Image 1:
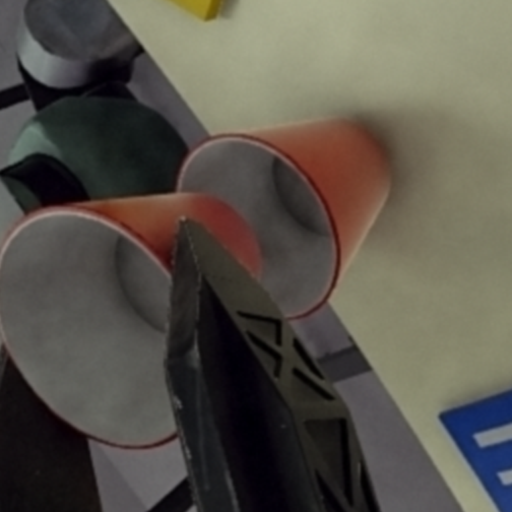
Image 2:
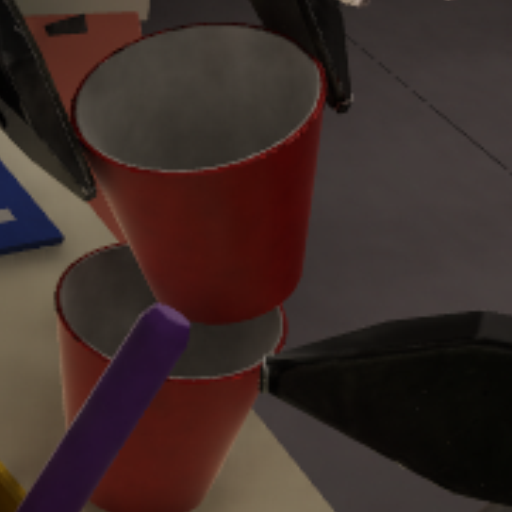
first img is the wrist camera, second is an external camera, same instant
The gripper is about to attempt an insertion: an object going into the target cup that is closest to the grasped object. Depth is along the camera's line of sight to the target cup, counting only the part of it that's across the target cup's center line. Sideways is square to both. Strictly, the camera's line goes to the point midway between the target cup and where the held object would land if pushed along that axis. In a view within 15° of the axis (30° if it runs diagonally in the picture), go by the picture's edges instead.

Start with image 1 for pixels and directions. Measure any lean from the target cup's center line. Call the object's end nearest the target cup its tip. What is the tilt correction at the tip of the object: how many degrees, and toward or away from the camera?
18° toward the camera

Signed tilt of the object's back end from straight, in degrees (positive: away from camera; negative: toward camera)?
-18°

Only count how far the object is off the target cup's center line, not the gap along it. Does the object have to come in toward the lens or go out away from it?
in

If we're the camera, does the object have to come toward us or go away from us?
toward us

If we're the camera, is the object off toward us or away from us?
away from us
